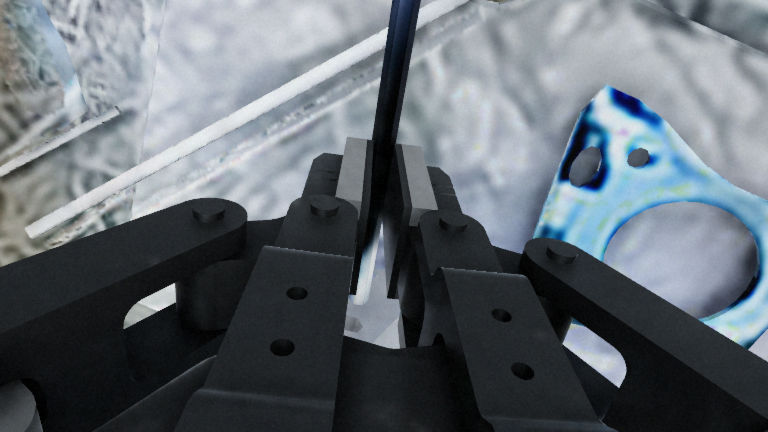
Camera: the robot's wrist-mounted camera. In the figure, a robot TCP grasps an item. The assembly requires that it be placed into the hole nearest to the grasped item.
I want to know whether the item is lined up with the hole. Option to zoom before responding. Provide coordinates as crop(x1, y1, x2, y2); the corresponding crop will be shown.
crop(300, 220, 450, 370)
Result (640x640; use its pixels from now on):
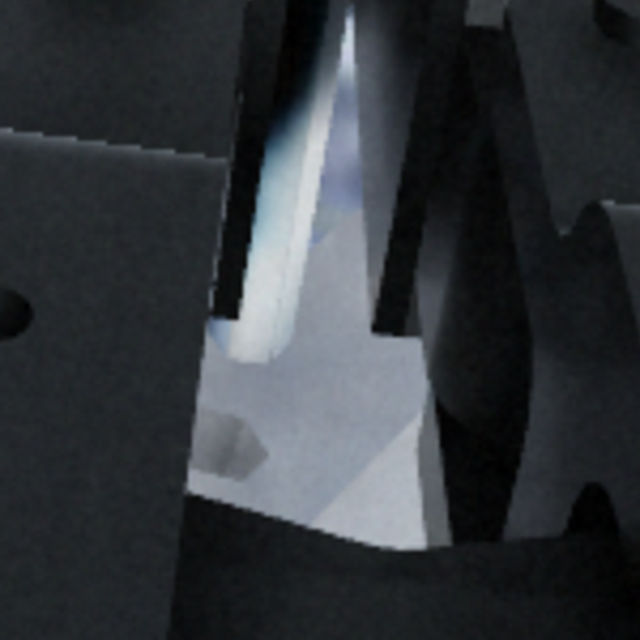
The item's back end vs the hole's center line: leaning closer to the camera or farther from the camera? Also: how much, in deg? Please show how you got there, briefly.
If it were straight, the item would be seen about 52° from end-on
It's seen about 47° from end-on
Its back end leans 52 - 47 = 5° closer to the camera, so its leading end points farther from the camera
=> closer, 5°
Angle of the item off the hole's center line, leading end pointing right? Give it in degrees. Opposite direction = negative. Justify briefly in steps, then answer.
Leading end at (249, 336)
20 mm back along its center line: (285, 113)
If it were straight, that would be at (333, 113)
The difference has a component of 44.9 px left
At about 15.06 px/mm, that's 44.9 / 15.06 = 3.0 mm
Its back end leans asin(3.0 / 20) = 9° that way, so its leading end points right
=> 9
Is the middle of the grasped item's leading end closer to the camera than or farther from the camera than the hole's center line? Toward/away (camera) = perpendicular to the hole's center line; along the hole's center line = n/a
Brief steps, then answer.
Leading end at (249, 336), hole at (218, 443)
Gap along the axis ≈ 5.6 mm
Pushed straight in, it lands at (227, 394)
Its miss has a component of 48.7 px farther from the camera
Scale that way ≈ 9.32 px/mm
Offset = 48.7 / 9.32 = 5.2 mm
=> farther
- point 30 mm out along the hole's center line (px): (348, 103)
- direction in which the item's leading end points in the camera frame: [-0.15, 0.83, 0.55]
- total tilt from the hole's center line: 10°
